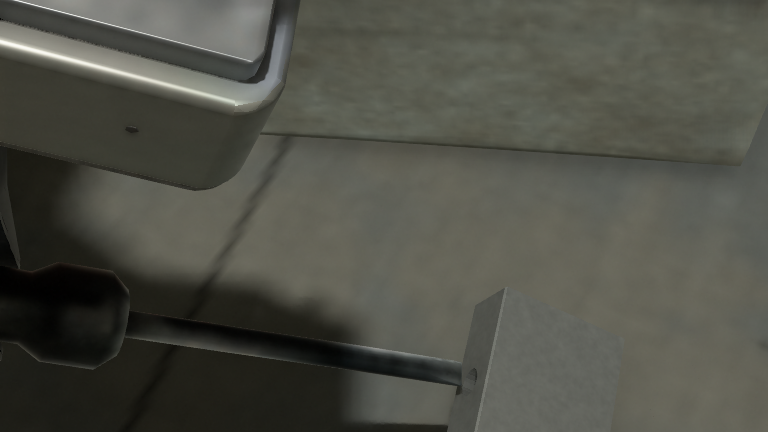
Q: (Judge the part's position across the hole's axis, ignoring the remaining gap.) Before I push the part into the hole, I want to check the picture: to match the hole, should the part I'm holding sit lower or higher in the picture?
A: lower

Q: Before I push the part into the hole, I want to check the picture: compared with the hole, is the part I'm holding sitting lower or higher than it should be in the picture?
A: higher

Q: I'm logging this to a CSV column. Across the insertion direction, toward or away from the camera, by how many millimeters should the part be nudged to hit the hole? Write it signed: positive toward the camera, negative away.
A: -2

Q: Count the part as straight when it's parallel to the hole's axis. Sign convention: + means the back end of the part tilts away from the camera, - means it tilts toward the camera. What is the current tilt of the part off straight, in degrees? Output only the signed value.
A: -3

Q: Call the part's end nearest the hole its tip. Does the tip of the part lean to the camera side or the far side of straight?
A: It leans to the far side, by 3°.

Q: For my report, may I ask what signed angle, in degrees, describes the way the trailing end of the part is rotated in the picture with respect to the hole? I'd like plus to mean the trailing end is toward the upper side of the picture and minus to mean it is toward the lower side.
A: -12°

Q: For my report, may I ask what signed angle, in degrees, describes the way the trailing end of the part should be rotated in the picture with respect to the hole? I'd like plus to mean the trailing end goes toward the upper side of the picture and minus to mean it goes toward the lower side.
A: +12°

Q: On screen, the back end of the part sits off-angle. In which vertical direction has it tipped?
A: Down
